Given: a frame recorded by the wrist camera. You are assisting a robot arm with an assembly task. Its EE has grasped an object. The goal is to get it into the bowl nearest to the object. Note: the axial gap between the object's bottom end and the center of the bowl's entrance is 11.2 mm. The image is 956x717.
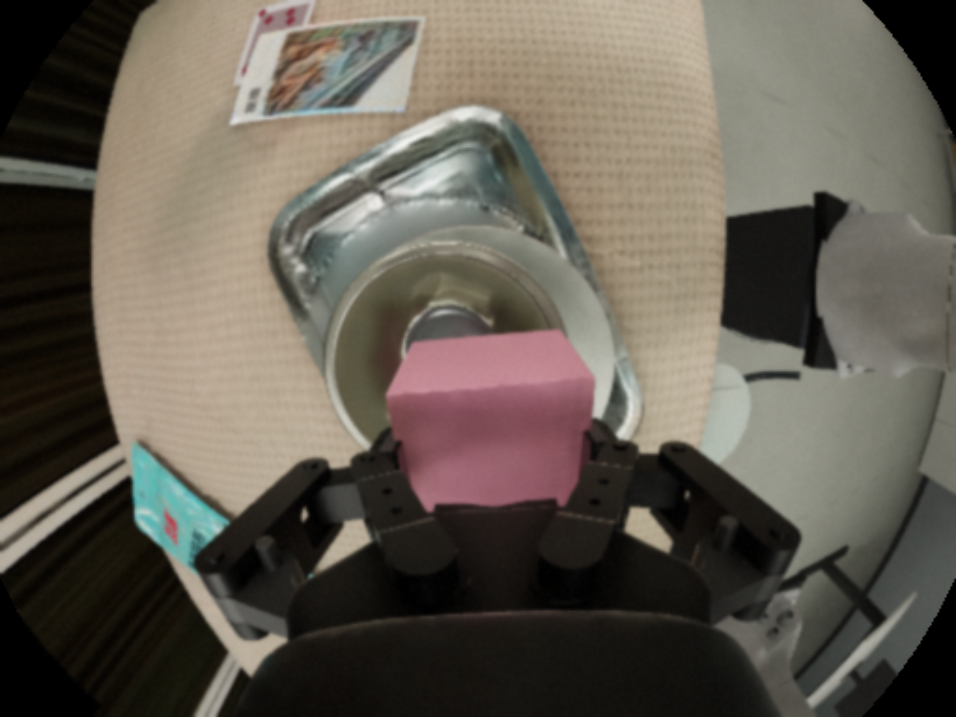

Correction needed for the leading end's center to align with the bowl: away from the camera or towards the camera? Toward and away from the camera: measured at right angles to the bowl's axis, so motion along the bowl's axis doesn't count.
towards
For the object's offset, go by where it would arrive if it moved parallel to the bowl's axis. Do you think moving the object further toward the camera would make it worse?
No
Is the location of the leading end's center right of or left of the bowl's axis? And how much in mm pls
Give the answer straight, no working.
right, 25.3 mm
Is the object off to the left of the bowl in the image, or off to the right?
It's off to the right.
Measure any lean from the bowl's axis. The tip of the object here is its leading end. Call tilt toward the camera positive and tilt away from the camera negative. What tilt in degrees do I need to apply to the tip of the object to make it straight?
-8.0°
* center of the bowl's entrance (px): [443, 371]
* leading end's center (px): [489, 401]
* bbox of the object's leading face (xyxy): [410, 328, 561, 460]
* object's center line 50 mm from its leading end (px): [493, 461]
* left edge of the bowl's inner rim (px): [332, 360]
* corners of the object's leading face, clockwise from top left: [410, 338], [561, 328], [557, 452], [429, 460]
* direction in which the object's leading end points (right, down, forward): [0.00, -0.36, 0.93]
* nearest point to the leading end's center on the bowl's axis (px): [441, 377]
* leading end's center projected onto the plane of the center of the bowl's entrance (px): [489, 394]
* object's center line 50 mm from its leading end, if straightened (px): [494, 446]
